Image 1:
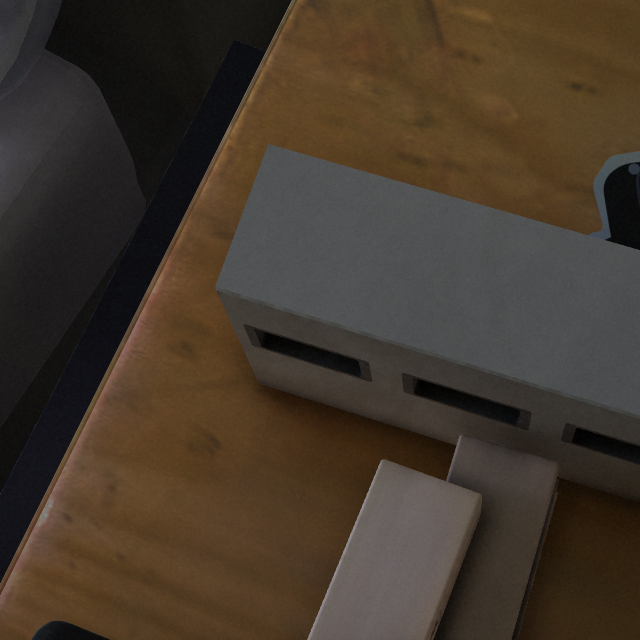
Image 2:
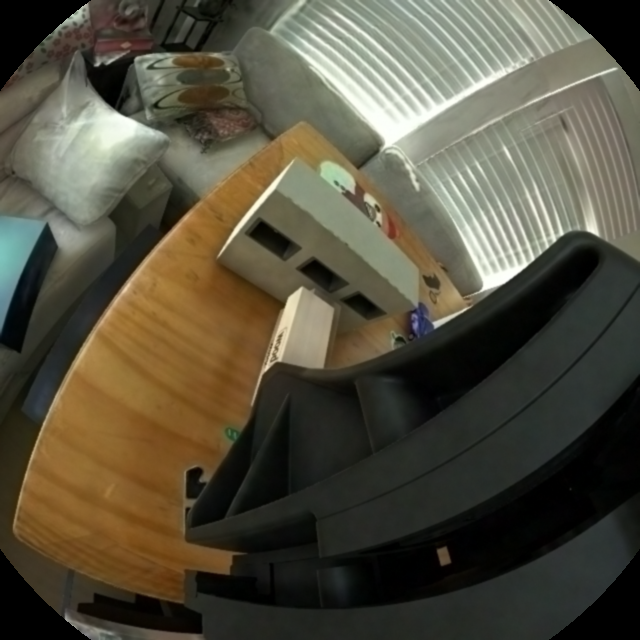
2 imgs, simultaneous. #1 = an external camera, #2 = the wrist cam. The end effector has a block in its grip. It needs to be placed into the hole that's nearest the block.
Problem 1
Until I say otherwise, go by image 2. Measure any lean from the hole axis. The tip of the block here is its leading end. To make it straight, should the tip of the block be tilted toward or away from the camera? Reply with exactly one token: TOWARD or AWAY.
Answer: TOWARD

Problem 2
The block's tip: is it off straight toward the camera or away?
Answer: Away, by 8°.

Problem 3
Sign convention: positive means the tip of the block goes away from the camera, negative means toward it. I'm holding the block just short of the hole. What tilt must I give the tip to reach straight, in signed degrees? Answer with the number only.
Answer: -8

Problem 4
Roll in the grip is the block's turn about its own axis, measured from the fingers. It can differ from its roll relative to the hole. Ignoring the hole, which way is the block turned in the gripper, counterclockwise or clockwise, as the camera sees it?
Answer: It's turned counterclockwise in the gripper.

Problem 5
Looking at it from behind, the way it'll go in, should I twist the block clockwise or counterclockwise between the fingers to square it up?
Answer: clockwise

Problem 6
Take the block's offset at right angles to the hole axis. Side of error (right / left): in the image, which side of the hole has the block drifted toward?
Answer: Left

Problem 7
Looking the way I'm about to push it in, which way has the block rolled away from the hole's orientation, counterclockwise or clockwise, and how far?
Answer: Counterclockwise, 2°.

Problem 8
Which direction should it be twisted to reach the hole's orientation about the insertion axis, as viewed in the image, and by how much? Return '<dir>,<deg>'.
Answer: clockwise,2

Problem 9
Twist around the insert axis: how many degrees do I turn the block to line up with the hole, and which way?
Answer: 2°, clockwise
